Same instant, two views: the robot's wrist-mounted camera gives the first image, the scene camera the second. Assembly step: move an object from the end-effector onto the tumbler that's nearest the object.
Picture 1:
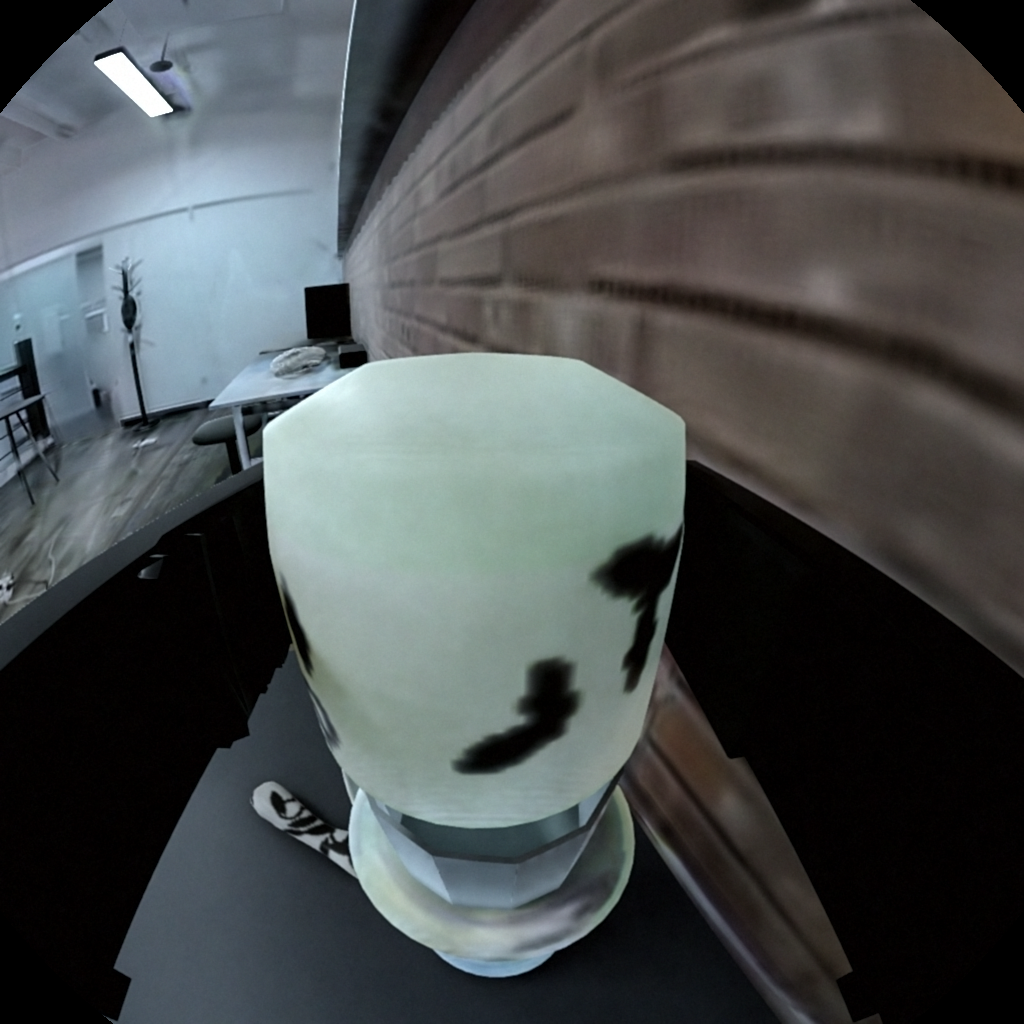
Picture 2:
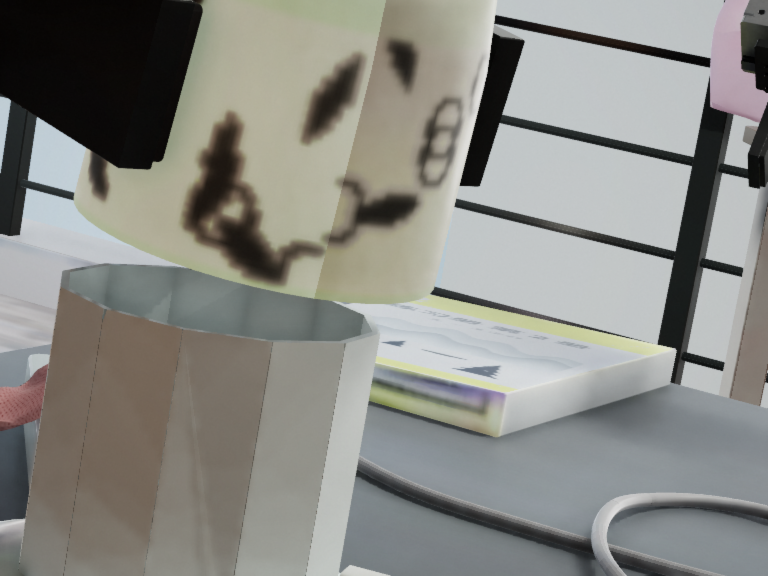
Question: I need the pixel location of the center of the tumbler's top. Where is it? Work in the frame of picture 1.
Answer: (488,737)
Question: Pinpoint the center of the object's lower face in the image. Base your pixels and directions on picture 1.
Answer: (481,683)
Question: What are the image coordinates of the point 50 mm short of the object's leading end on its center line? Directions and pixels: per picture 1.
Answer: (474,432)
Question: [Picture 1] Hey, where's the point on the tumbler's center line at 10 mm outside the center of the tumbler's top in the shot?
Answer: (488,710)
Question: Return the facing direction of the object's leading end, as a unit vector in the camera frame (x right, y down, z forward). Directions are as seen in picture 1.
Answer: [-0.01, 0.92, 0.39]
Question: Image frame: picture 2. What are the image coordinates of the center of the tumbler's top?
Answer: (220,301)
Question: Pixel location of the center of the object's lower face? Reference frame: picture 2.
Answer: (255,239)
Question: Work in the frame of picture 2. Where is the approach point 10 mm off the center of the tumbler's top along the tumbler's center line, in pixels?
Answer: (229,247)
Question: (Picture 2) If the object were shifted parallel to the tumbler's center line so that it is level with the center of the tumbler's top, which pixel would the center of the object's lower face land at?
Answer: (244,308)
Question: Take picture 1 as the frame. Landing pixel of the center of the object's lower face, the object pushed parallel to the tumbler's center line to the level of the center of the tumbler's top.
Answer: (482,718)
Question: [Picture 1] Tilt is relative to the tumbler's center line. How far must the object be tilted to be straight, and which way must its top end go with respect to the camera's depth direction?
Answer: 6 degrees, top end toward the camera
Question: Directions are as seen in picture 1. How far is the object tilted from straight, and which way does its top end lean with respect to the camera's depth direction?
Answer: 6 degrees, top end away from the camera
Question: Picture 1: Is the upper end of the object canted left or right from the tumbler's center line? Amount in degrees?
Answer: Left, 1°
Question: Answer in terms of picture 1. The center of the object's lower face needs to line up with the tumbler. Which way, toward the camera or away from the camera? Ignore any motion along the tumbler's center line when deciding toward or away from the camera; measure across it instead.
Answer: Toward
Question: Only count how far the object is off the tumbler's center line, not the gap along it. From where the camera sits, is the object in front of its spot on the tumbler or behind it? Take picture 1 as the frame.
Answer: behind
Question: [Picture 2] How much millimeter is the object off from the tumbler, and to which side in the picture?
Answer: 4.4 mm to the right
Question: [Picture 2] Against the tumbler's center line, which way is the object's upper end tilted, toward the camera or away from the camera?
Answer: Toward
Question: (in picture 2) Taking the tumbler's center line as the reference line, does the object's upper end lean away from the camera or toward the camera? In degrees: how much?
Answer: Toward, 4°
